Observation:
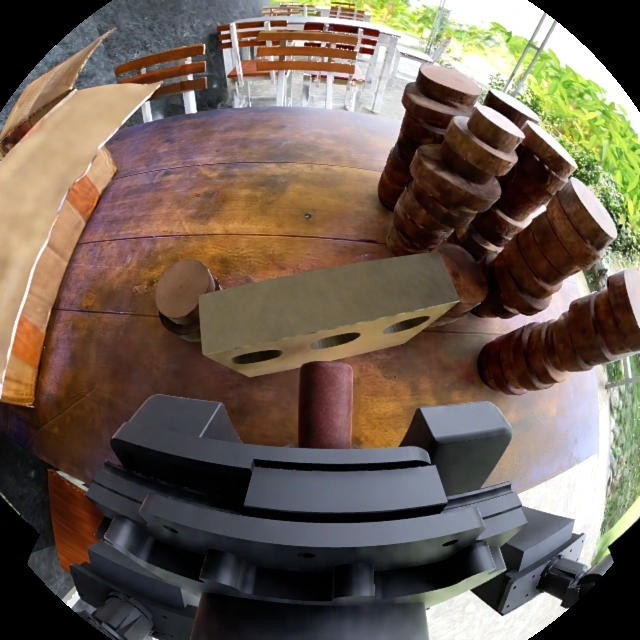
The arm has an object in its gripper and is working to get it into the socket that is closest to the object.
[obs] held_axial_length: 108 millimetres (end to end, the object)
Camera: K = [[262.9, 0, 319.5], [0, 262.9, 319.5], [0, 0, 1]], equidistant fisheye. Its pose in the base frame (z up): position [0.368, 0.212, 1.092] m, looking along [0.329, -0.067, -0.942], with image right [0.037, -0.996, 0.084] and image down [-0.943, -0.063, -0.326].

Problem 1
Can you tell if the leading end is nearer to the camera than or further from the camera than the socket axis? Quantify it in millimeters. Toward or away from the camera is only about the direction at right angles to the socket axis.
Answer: Unclear from this view: somewhere between 13.0 mm nearer and 0.0 mm. A closer look or another angle would help.
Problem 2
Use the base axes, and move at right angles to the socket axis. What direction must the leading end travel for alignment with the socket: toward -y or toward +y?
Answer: -y
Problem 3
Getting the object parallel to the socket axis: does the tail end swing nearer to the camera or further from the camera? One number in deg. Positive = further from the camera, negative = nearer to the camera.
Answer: 1.3
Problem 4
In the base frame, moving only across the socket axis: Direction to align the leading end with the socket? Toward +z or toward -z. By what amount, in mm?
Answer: Can't tell exactly from this view: somewhere between 9.0 mm -z and 1.0 mm +z. I'd look again from closer, or from another side.
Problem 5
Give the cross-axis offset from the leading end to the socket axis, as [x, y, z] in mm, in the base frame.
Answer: [2.5, -9.4, -7.0]
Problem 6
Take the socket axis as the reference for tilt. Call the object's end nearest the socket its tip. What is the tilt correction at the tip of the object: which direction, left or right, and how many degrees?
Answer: Left, 13.9°
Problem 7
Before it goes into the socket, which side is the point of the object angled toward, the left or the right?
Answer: It's angled toward the right.
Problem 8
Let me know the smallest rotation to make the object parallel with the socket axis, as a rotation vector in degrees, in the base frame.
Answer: [0, 1, 14]
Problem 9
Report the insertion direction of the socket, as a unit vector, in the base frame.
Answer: [0.97, 0.26, 0.00]
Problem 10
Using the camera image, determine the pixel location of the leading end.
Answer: (325, 363)
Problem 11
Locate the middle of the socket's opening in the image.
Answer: (334, 341)
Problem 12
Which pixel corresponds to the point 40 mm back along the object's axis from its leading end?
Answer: (324, 429)
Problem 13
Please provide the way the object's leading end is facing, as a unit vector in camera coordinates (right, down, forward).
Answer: [0.02, -0.95, 0.31]
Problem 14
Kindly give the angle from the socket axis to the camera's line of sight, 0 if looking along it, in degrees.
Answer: 77.8°
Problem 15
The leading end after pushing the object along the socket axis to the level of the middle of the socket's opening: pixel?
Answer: (320, 341)
